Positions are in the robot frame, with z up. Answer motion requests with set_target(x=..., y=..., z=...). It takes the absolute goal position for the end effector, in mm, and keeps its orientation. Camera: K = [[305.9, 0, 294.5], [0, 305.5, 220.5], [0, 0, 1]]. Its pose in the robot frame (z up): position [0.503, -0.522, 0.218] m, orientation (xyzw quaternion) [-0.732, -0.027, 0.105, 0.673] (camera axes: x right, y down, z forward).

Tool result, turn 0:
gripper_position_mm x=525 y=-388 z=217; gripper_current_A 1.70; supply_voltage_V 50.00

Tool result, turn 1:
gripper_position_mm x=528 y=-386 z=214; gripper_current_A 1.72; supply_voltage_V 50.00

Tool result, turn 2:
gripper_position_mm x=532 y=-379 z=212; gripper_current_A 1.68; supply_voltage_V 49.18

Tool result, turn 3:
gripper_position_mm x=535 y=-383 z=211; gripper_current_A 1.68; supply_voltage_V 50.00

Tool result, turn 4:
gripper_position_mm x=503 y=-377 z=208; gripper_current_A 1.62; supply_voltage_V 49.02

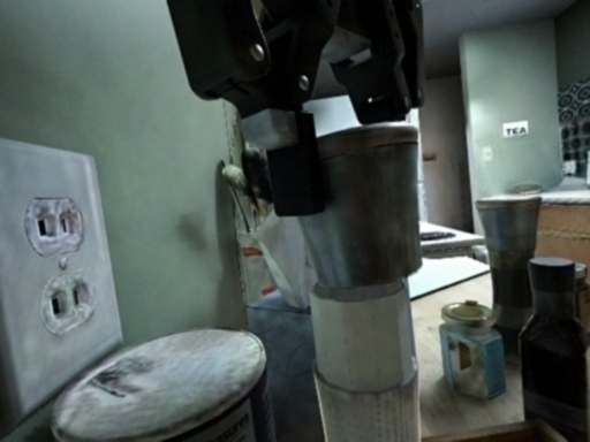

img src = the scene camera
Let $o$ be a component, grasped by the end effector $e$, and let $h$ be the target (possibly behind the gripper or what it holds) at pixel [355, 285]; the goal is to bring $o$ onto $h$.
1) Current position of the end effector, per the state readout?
x=503 y=-377 z=208
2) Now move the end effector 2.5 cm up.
set_target(x=503, y=-377, z=233)
